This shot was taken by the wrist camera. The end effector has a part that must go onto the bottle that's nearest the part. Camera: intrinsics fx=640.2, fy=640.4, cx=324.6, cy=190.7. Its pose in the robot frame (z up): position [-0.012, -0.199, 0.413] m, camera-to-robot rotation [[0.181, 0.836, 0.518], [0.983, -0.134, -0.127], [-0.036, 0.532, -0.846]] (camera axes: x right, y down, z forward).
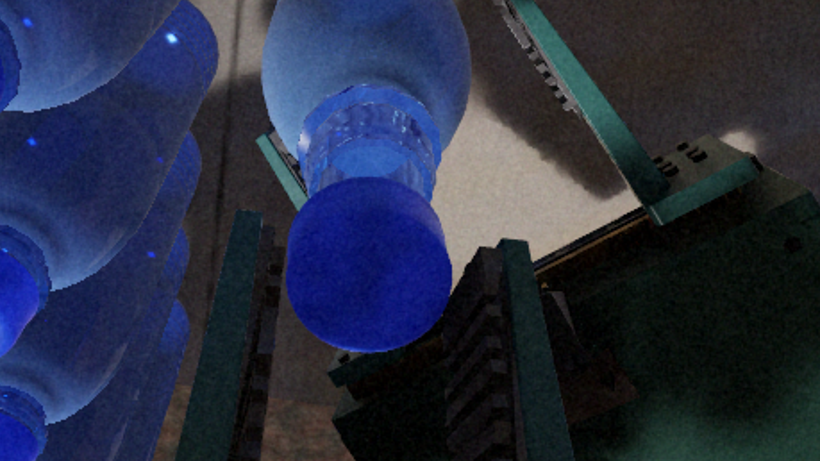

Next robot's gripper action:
Tilt the part's back end 7.2° away from the viewer, pivoting on its leading end. Move the part 1.3 mm to the right and 5.2 mm toward the viewer. Then guide it straight on.

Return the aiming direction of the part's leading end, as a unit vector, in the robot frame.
[0.12, -0.05, -0.99]

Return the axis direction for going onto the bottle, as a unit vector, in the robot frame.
[0.00, 0.00, -1.00]

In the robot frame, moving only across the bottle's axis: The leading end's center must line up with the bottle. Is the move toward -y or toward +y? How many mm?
+y, 1.9 mm

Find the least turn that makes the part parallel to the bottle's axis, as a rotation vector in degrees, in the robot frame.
[3, 7, 0]

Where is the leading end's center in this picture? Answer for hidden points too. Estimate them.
(365, 248)

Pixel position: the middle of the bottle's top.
(370, 192)

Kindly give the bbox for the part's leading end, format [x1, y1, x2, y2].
[288, 176, 444, 312]

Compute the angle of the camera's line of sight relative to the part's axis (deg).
30.0°

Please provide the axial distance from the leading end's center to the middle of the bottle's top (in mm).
11.0 mm

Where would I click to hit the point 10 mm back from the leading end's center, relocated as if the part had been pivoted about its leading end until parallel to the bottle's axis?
(366, 283)

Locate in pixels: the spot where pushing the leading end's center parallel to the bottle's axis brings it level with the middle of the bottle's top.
(364, 214)
